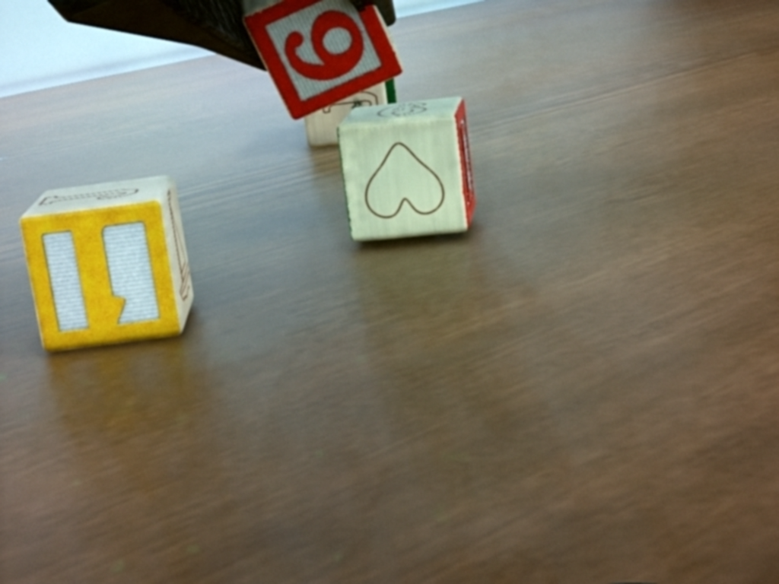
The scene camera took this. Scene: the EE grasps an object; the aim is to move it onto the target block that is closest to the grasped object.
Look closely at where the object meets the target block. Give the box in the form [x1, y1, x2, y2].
[140, 0, 520, 380]
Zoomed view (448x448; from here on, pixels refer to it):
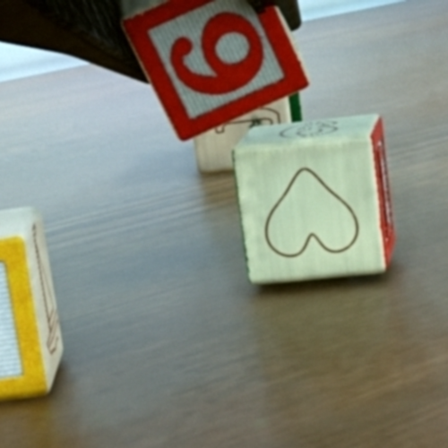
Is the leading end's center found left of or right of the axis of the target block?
left
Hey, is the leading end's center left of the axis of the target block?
yes
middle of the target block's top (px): [308, 129]
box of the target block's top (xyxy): [229, 112, 381, 147]
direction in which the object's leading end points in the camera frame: [0.38, 0.77, 0.51]
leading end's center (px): [239, 89]
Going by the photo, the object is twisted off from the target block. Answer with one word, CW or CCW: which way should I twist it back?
CW
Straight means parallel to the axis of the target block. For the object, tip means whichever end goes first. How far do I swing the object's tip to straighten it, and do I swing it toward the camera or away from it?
18°, toward the camera
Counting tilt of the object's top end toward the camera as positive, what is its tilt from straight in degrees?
18°
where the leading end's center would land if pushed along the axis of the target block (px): [245, 138]
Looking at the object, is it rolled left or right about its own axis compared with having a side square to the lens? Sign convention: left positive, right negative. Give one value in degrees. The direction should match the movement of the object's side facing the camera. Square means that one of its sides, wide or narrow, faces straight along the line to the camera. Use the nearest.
4
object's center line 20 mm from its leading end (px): [201, 8]
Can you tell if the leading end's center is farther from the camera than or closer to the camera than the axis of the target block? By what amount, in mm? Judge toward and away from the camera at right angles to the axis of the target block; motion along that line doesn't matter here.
closer, 2 mm
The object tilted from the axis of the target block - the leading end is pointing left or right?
right
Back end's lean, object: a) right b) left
b
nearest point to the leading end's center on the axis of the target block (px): [302, 80]
